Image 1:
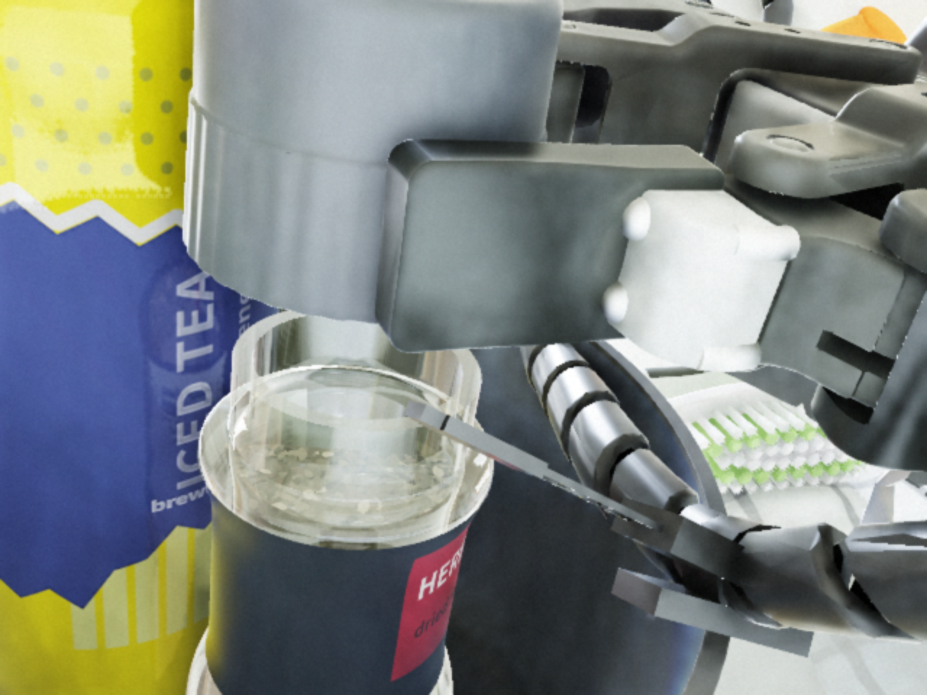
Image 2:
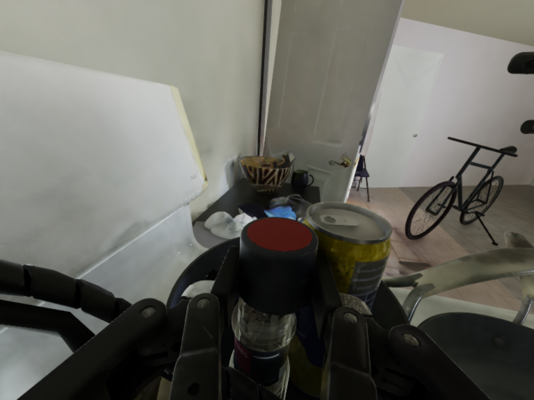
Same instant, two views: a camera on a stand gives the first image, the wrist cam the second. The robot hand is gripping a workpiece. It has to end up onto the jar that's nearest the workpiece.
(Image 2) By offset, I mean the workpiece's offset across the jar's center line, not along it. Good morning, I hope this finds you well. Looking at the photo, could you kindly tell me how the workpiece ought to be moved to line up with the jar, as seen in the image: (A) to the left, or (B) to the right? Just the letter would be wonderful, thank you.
A

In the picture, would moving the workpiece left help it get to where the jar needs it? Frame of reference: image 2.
Yes

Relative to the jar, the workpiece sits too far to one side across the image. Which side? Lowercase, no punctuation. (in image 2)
right
